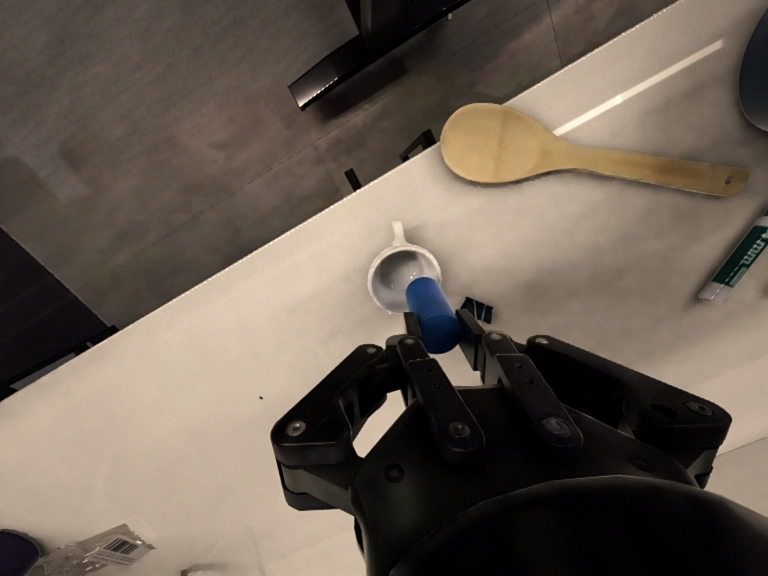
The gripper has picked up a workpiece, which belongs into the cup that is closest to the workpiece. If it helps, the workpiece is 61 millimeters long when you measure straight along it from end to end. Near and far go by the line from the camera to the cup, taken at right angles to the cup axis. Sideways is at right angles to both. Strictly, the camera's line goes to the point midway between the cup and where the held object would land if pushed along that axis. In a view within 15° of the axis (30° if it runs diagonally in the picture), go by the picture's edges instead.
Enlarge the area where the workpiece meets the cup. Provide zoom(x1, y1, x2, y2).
zoom(330, 200, 510, 380)
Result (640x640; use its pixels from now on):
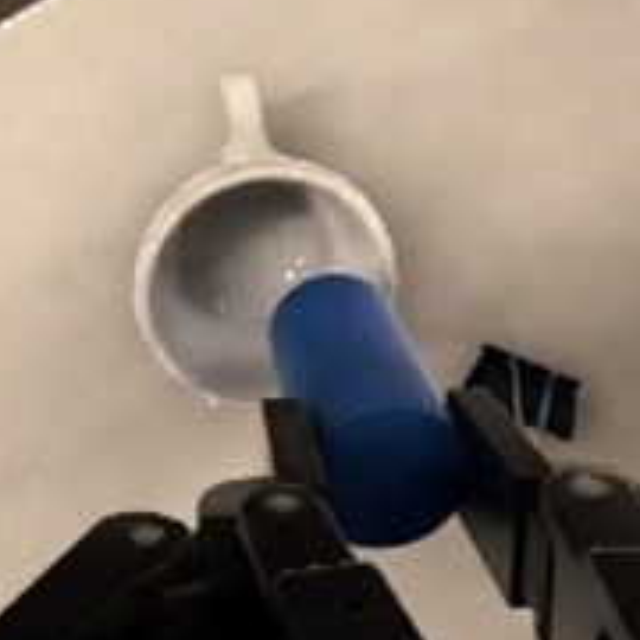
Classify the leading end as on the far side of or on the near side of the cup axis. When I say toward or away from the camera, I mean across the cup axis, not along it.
Far side
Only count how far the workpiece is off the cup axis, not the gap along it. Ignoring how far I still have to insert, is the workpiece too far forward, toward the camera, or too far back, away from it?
It's too far back.
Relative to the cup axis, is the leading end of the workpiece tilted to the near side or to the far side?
Near side
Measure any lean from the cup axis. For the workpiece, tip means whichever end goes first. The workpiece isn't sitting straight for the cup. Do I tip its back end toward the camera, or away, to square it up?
Toward
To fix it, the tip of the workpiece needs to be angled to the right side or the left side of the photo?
It needs to be angled to the left side.
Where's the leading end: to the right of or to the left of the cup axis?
Right
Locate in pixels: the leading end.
(331, 331)
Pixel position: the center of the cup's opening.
(269, 297)
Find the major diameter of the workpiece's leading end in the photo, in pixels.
128
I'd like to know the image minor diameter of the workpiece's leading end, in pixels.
113
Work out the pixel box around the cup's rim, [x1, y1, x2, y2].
[150, 180, 386, 404]
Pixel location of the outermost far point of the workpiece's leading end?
(354, 381)
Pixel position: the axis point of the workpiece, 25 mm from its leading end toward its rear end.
(349, 382)
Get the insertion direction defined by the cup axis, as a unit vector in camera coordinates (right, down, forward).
[-0.06, -0.35, 0.94]
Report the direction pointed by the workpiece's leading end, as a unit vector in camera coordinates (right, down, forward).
[-0.02, -0.40, 0.92]
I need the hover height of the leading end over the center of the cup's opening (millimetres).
8.0
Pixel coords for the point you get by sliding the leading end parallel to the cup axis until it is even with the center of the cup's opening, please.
(324, 319)
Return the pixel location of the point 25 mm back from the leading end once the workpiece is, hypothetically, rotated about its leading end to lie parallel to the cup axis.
(355, 376)
